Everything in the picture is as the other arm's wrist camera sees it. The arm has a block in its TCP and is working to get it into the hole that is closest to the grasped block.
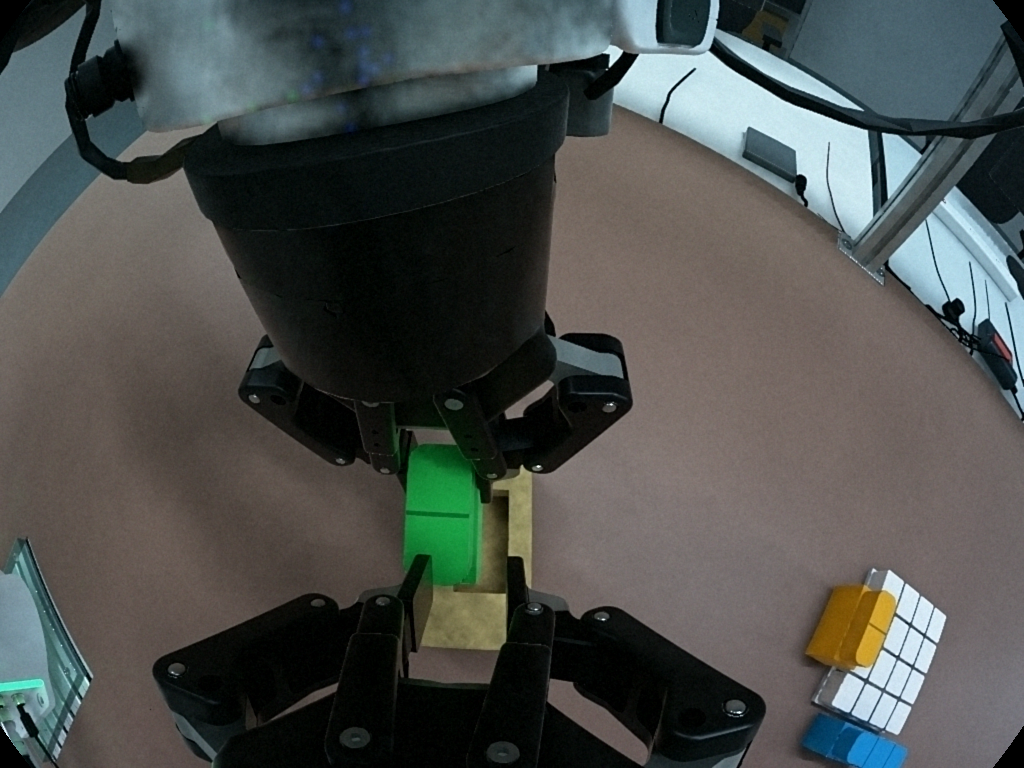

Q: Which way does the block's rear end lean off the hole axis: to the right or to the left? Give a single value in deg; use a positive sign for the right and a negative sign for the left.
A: 0
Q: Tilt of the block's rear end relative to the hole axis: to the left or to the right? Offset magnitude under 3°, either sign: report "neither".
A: neither
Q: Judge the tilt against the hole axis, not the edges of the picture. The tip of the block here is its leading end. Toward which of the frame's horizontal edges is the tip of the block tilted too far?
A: Toward the top edge
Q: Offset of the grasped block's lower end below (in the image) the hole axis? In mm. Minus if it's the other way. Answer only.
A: -12.8
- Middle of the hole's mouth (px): (481, 540)
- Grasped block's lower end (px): (453, 514)
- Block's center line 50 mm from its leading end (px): (439, 514)
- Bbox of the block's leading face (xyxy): [422, 456, 484, 573]
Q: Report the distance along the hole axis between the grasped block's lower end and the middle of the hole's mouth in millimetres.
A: Can't tell exactly when looking along the axis: probably 23 to 50 mm. A look from the side would help.
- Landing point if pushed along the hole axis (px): (458, 519)
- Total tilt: 5°
